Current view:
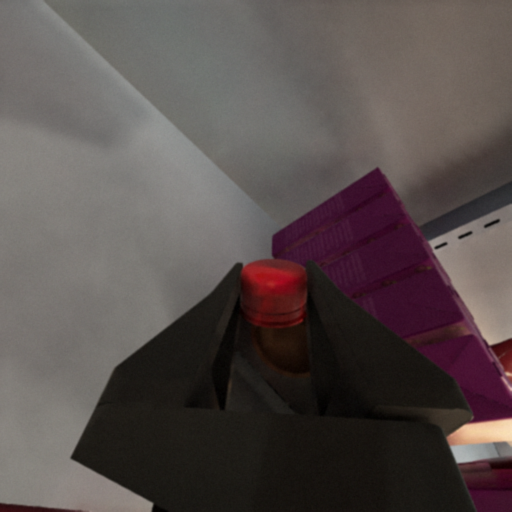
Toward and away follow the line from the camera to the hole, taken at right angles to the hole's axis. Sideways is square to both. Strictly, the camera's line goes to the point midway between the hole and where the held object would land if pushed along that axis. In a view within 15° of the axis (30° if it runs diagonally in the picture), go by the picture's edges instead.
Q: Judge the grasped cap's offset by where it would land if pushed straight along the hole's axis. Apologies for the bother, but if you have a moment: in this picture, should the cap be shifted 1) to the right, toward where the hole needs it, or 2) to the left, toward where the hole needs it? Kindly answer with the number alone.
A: 1

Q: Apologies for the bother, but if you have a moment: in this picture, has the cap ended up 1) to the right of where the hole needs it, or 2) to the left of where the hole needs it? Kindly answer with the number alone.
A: 2

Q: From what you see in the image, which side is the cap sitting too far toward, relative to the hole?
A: The left

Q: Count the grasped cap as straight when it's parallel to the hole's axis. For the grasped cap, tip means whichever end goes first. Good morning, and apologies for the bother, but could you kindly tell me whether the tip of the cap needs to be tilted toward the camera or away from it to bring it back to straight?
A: Away

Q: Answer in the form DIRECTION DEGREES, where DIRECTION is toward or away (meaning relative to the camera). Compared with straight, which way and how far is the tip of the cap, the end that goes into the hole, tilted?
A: toward 20

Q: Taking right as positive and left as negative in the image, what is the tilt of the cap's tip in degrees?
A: 20°
